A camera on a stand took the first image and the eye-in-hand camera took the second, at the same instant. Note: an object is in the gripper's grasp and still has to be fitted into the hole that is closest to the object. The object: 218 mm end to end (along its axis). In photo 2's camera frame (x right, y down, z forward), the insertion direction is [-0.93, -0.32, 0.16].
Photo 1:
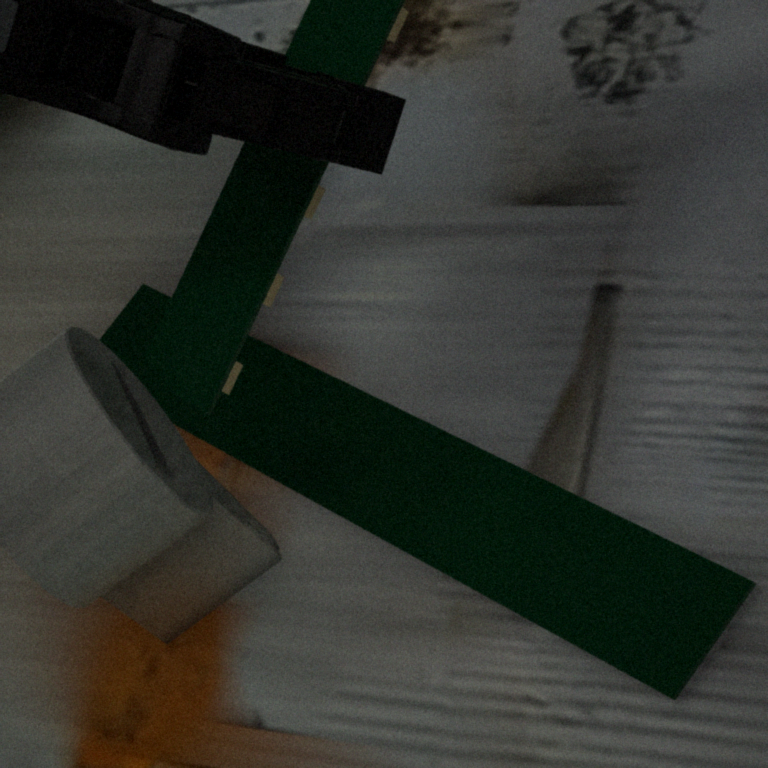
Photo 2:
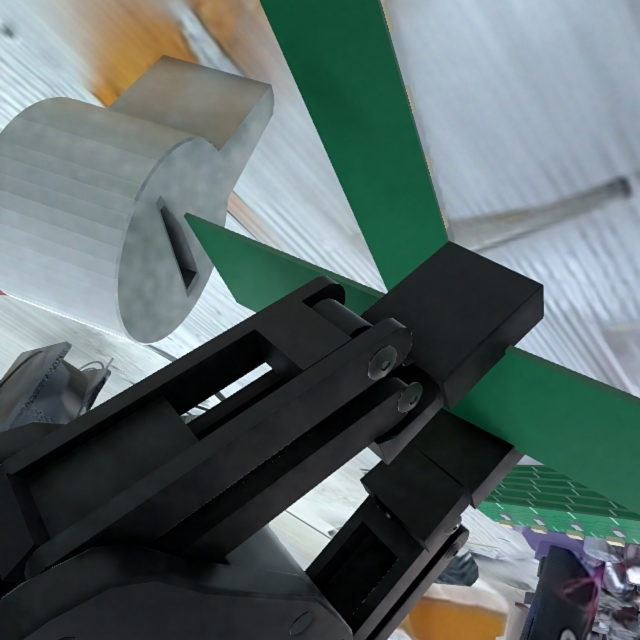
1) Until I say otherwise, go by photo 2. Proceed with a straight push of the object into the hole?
Not yet. Swing the object's tail end 4.3° up in the image and 27.8° away from the camera, pivoting on its leading end. Then slide it straight in.
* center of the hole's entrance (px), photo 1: [141, 419]
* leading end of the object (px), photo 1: [176, 394]
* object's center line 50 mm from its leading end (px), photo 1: [268, 197]
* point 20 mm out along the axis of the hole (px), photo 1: [210, 367]
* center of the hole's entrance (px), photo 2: [180, 245]
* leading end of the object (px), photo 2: [215, 258]
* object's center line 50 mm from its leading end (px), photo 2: [369, 330]
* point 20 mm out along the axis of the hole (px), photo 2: [252, 269]
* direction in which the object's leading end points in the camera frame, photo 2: [-0.72, -0.35, 0.60]
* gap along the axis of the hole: 9.9 mm
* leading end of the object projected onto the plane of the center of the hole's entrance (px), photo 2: [180, 246]
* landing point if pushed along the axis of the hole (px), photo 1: [142, 420]
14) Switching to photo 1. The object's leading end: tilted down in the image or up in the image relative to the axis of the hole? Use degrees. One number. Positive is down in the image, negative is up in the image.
27.8
